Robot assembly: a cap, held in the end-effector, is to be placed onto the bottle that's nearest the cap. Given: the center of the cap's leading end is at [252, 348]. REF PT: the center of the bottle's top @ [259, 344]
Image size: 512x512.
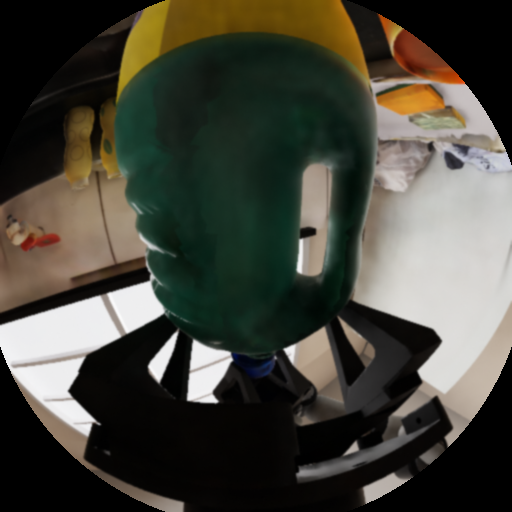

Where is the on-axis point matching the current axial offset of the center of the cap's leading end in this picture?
[260, 352]

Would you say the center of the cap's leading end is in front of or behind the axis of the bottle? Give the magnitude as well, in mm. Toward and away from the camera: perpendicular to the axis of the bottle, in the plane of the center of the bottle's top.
Behind, 5.2 mm

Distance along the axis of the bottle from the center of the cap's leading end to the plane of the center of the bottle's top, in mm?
10.0 mm

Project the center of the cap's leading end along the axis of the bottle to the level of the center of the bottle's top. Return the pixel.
[251, 339]

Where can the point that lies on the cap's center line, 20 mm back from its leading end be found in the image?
[255, 362]

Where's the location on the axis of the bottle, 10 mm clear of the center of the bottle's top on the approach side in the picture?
[260, 352]

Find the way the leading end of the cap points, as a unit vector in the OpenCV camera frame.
[-0.10, -0.92, -0.37]

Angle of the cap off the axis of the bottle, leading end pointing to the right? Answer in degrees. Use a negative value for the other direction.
-2

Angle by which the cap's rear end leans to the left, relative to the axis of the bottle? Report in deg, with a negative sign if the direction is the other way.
-2

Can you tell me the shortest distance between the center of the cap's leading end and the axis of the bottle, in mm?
7.4 mm
